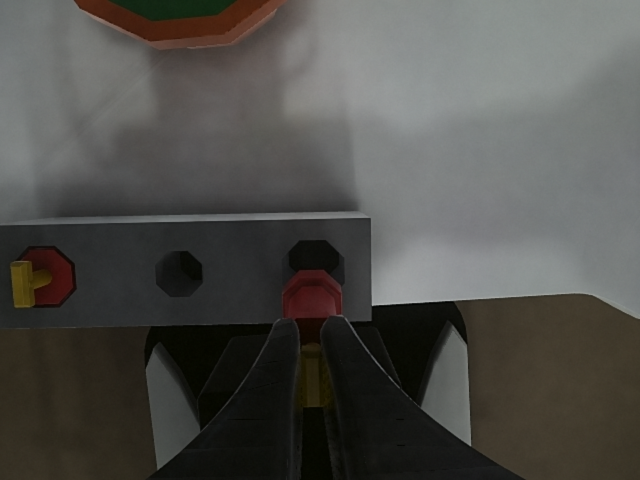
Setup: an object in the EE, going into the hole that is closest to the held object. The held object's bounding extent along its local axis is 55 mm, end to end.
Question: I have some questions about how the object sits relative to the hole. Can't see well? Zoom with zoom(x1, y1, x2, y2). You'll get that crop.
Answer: zoom(170, 150, 420, 400)
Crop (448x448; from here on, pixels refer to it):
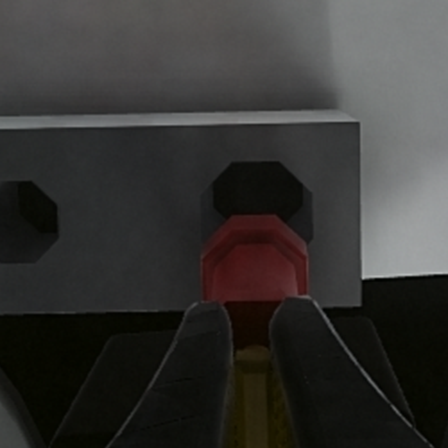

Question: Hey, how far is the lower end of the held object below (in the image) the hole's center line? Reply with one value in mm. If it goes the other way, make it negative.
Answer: 8

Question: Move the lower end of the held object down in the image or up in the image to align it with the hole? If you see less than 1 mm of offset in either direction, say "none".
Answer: up

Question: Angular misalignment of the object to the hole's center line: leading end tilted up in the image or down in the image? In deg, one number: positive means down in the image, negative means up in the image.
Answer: -8

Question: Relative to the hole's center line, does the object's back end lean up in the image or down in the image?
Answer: down

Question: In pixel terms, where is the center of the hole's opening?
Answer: (256, 217)

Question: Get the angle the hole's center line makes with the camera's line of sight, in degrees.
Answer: 10°

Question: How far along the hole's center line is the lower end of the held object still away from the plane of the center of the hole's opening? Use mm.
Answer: Unclear from nearly end-on: about 1 to 18 mm. A look from the side would settle it.

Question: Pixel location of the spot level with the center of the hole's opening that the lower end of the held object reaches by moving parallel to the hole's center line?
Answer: (254, 257)
